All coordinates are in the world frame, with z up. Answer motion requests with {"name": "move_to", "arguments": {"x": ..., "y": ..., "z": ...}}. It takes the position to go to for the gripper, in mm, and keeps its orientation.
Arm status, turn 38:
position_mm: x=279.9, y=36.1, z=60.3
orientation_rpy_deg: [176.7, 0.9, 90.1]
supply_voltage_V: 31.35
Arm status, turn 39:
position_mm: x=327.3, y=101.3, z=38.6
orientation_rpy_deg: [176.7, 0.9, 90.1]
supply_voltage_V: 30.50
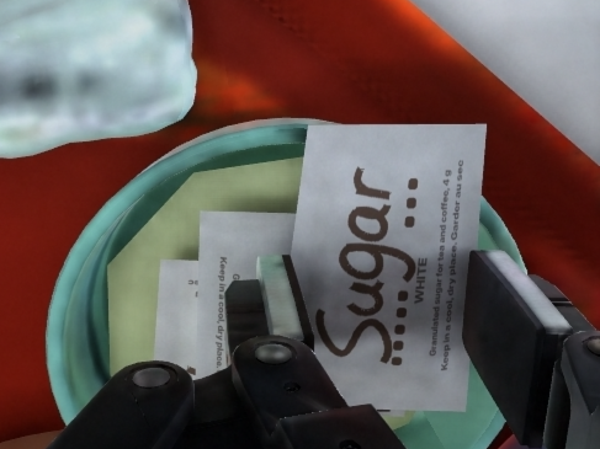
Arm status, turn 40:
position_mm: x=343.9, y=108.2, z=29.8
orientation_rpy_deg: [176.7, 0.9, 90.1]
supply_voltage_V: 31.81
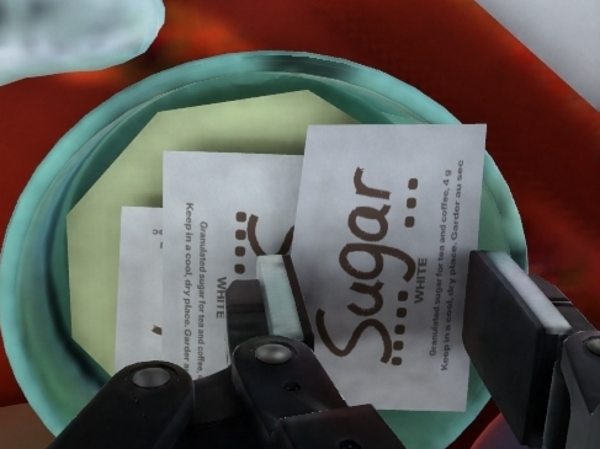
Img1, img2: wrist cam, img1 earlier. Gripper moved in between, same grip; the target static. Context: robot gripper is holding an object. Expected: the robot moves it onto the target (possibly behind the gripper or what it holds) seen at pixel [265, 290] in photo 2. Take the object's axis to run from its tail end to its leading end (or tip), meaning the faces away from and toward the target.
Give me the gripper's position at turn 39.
x=327.3, y=101.3, z=38.6
